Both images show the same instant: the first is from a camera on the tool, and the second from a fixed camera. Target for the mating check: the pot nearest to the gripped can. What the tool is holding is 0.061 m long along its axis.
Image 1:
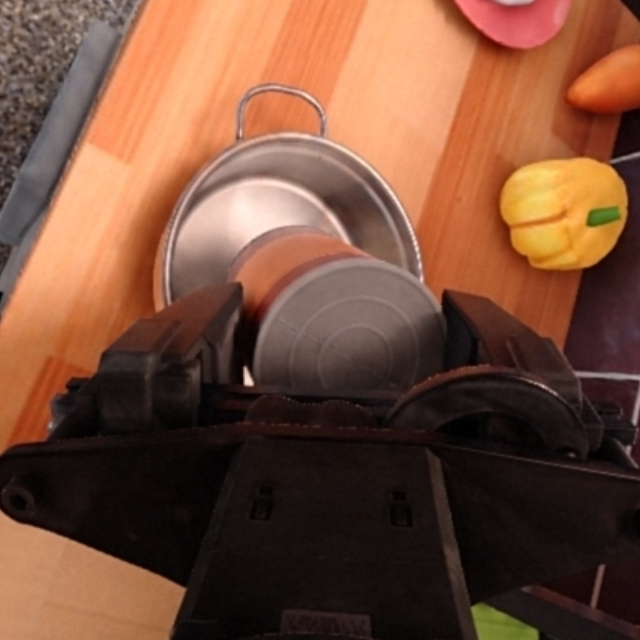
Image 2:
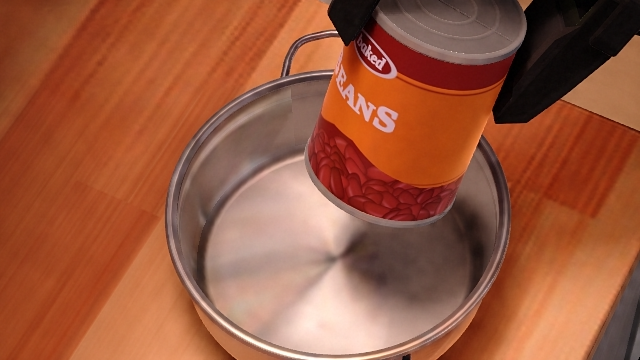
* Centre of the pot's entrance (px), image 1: [310, 281]
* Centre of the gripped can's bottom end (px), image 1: [294, 297]
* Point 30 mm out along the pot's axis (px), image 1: [362, 272]
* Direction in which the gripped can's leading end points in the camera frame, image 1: [-0.26, -0.28, 0.92]
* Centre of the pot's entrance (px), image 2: [337, 209]
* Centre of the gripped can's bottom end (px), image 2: [379, 173]
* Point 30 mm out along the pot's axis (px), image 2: [336, 150]
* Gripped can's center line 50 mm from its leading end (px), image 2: [433, 36]
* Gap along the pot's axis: 10 mm
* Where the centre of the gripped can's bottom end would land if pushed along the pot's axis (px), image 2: [379, 193]
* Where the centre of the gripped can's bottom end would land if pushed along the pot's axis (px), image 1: [279, 299]
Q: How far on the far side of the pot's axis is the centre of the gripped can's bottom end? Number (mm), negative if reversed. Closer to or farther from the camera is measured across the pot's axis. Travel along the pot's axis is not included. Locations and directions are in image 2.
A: 6
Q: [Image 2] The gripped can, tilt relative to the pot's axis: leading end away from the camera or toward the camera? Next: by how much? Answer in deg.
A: Toward, 16.7°
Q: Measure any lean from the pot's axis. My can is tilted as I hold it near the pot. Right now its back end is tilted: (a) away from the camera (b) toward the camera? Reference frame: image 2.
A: a
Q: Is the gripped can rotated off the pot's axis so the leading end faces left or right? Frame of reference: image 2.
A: Left
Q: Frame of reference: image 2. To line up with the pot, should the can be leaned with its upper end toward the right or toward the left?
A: Its upper end should be leaned toward the left.
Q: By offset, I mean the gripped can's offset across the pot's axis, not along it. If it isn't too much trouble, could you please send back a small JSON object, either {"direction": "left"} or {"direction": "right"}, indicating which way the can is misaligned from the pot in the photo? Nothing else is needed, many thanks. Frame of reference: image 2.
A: {"direction": "right"}
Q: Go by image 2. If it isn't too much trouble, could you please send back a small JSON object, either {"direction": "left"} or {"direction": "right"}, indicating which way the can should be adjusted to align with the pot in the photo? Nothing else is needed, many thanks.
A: {"direction": "left"}
